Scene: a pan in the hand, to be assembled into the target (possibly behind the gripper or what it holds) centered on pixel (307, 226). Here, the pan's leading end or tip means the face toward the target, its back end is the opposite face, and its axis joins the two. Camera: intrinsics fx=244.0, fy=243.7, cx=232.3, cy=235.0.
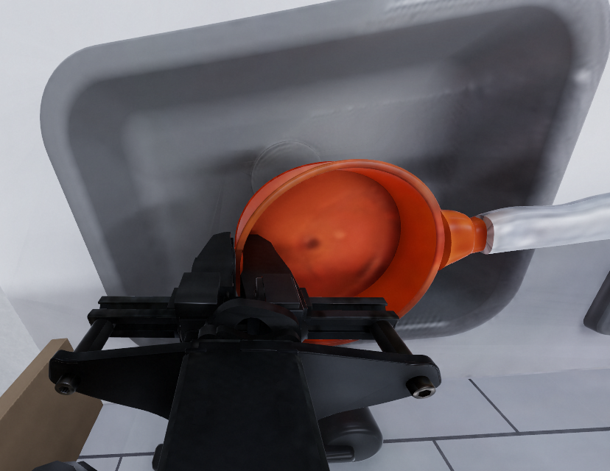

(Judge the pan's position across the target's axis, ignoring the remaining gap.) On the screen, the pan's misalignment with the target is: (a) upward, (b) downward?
(b) downward

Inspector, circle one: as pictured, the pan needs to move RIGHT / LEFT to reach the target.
Left

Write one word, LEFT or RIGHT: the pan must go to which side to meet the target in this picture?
LEFT
